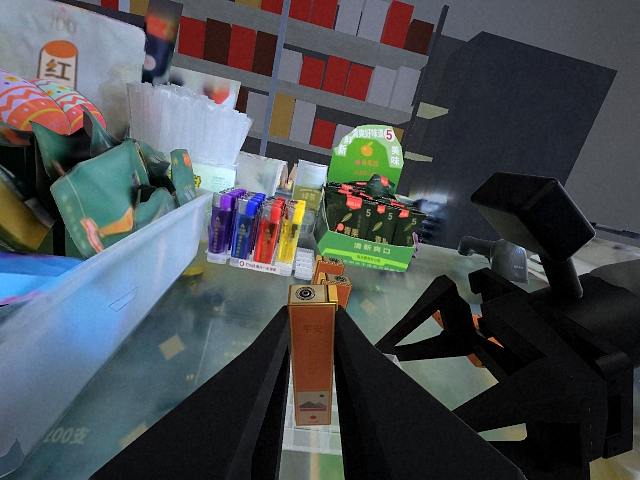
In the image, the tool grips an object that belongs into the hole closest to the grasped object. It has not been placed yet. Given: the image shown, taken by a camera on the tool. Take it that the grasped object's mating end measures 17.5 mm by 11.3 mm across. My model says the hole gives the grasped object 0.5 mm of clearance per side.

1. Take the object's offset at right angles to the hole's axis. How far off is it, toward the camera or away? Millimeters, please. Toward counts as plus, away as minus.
+2 mm
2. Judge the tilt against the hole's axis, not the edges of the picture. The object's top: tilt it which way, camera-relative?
Away from the camera.
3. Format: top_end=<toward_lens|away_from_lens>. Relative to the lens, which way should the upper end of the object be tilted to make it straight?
top_end=away_from_lens
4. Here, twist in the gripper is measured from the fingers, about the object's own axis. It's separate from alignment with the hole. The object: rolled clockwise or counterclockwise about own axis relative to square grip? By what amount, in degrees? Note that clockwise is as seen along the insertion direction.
counterclockwise, 1°
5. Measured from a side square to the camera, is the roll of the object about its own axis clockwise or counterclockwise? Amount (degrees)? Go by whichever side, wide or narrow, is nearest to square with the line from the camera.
0°
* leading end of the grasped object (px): (313, 414)
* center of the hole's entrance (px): (311, 418)
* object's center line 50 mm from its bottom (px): (312, 349)
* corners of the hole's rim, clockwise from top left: (294, 405), (327, 409), (329, 432), (293, 428)
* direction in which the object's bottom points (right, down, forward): [-0.01, 0.86, 0.51]
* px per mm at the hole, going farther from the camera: 1.6
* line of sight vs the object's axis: 28°
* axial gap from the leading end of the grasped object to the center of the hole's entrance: 5 mm
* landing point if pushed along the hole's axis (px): (311, 422)
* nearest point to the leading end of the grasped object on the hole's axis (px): (313, 410)
